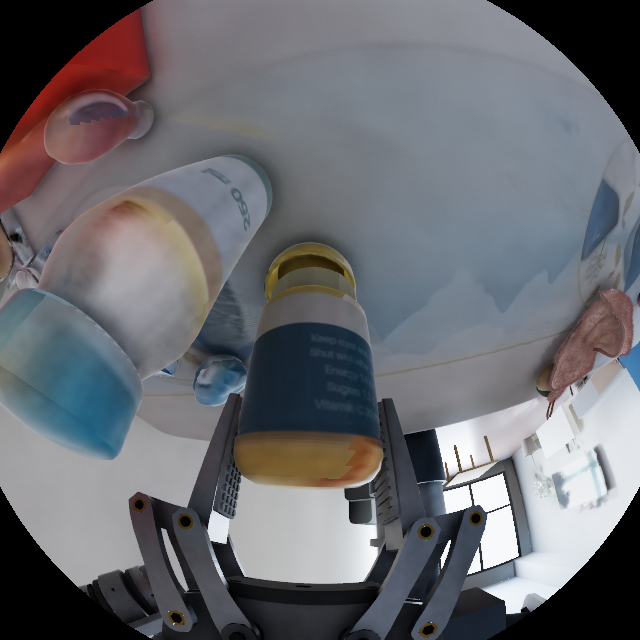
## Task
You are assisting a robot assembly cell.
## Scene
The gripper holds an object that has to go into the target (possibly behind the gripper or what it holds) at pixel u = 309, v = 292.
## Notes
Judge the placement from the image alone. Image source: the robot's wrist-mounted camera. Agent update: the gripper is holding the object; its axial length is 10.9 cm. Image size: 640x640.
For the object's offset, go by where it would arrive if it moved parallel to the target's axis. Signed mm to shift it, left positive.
3 mm
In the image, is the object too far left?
No
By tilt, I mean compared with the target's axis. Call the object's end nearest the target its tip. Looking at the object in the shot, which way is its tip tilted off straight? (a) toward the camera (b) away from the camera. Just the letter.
a
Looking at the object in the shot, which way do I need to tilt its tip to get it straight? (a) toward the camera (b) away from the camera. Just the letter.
b
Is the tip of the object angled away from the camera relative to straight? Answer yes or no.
no
